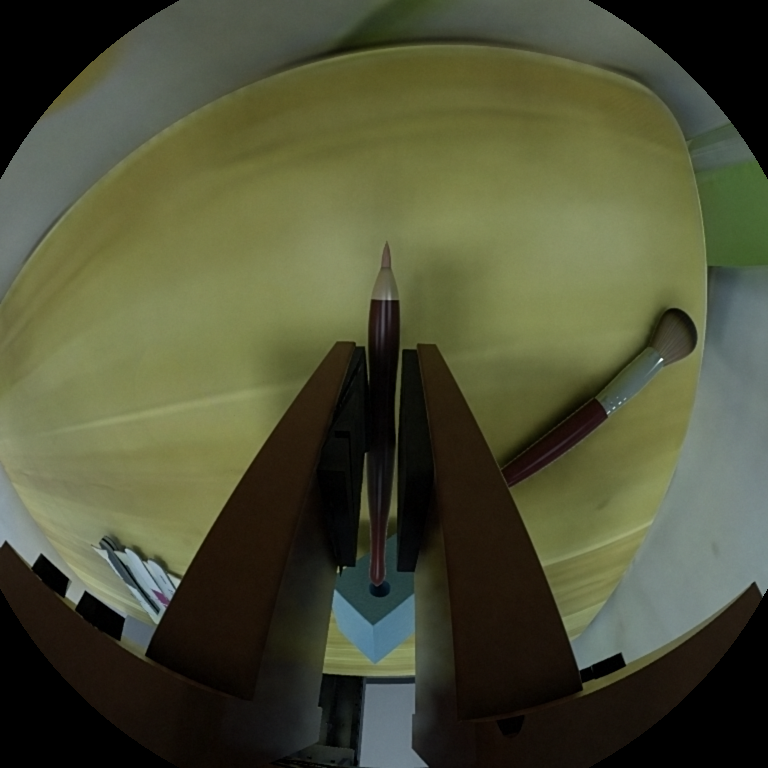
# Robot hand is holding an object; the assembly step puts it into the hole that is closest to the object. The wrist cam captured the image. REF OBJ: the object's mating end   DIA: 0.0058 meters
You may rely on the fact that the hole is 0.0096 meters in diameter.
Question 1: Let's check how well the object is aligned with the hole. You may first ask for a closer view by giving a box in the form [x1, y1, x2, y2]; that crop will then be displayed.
[280, 520, 430, 670]
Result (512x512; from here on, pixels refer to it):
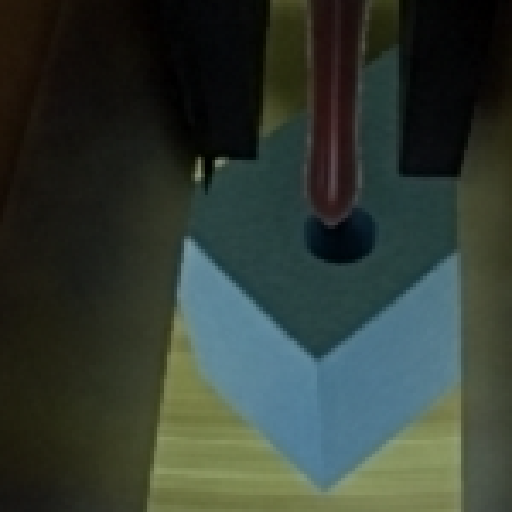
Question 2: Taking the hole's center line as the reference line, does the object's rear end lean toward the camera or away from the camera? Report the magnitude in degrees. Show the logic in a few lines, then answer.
Leading end at [331, 224]
30 mm back along its center line: [335, 46]
If it were straight, that would be at [329, 58]
The difference has a component of 13.1 px away from the camera
At about 8.2 px/mm, that's 13.1 / 8.2 = 1.6 mm
Its rear end leans asin(1.6 / 30) = 3° that way, so its leading end points toward the camera
Answer: Away, 3 degrees
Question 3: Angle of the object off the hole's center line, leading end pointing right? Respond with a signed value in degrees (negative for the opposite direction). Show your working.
Leading end at [331, 224]
30 mm back along its center line: [335, 46]
If it were straight, that would be at [329, 58]
The difference has a component of 6.5 px right
At about 11.2 px/mm, that's 6.5 / 11.2 = 0.6 mm
Its rear end leans asin(0.6 / 30) = 1° that way, so its leading end points left
Answer: -1
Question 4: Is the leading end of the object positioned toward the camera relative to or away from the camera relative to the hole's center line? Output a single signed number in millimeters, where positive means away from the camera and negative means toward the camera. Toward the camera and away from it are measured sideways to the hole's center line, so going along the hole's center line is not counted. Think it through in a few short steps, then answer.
Leading end at [331, 224], hole at [340, 233]
Gap along the axis ≈ 17.8 mm
Pushed straight in, it lands at [332, 292]
Its miss has a component of 59.0 px toward the camera
Scale that way ≈ 6.57 px/mm
Offset = 59.0 / 6.57 = 9.0 mm
Answer: -9.0
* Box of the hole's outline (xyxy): [302, 203, 378, 264]
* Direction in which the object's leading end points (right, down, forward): [-0.03, 0.95, 0.31]
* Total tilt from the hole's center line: 3 degrees
